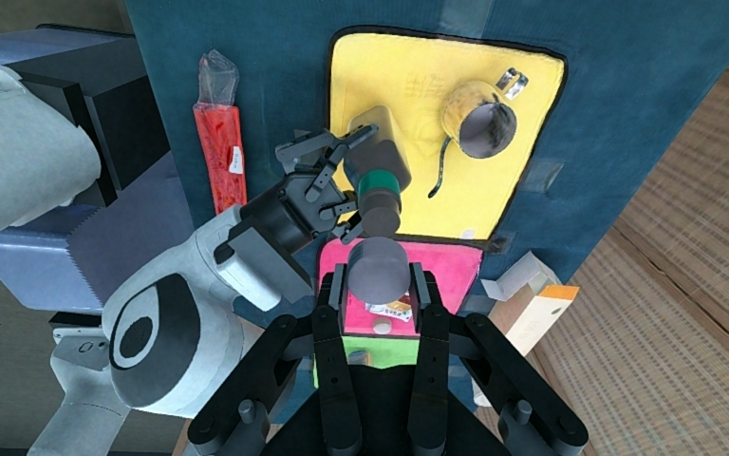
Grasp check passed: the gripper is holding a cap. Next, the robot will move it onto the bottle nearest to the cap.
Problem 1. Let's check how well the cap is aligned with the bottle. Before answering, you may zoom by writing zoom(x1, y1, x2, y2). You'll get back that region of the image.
zoom(290, 170, 460, 340)
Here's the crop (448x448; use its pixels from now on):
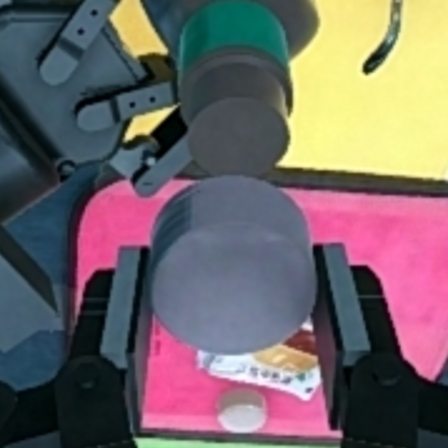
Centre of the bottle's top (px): x=238, y=140
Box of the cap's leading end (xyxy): [150, 174, 310, 302]
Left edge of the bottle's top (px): x=186, y=143
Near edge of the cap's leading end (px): x=225, y=174
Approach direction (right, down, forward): [-0.01, -0.62, 0.79]
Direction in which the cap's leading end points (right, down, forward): [0.01, -0.51, 0.86]
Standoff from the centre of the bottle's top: 54.6 mm
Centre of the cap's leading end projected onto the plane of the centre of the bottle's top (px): x=222, y=113
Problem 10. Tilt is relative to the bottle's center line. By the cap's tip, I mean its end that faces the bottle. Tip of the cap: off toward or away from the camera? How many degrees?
Away, 7°
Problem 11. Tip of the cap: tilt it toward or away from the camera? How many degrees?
Toward, 7°
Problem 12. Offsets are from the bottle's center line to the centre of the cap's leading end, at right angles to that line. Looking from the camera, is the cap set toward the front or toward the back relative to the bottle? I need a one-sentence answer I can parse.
It is set toward the front.
